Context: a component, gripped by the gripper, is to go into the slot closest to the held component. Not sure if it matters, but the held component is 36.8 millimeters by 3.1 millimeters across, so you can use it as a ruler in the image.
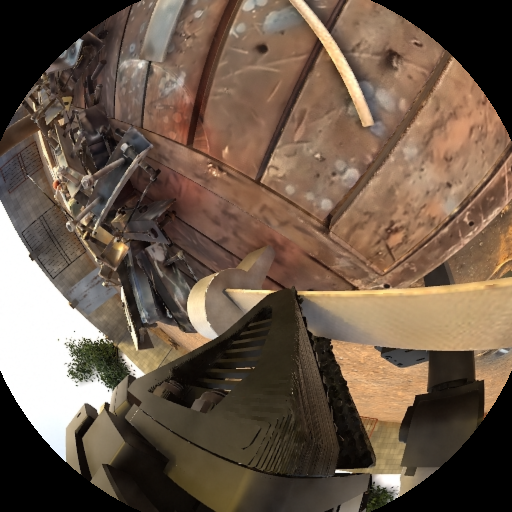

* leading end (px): [239, 305]
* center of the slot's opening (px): [238, 305]
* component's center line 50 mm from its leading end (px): [280, 312]
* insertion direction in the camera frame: [-0.65, 0.27, 0.71]
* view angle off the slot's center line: 36 degrees
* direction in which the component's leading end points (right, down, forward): [-0.57, 0.12, 0.81]
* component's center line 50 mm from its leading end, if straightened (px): [286, 299]
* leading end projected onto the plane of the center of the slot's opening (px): [238, 305]
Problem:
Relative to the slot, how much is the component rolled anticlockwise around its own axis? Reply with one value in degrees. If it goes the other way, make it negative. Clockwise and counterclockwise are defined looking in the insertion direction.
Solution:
-5
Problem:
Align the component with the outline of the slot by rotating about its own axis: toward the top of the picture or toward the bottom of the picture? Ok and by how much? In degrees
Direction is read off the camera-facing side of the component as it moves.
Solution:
down, 5 degrees
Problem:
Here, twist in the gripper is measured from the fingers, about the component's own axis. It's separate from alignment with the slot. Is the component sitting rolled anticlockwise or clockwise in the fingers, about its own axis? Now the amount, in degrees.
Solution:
anticlockwise, 1 degree
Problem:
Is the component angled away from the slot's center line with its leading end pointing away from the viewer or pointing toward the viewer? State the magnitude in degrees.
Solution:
away, 7 degrees
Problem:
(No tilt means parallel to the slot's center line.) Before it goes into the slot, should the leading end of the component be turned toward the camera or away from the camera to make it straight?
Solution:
toward
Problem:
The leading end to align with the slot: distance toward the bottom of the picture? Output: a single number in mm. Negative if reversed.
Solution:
-0.5
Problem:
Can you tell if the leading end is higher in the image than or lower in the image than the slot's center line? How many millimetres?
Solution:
lower, 0.5 mm
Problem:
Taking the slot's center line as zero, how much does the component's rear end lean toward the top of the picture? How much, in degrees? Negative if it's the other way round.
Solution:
-9
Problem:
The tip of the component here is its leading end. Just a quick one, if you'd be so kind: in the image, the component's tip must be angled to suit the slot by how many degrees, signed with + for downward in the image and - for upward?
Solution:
+9°
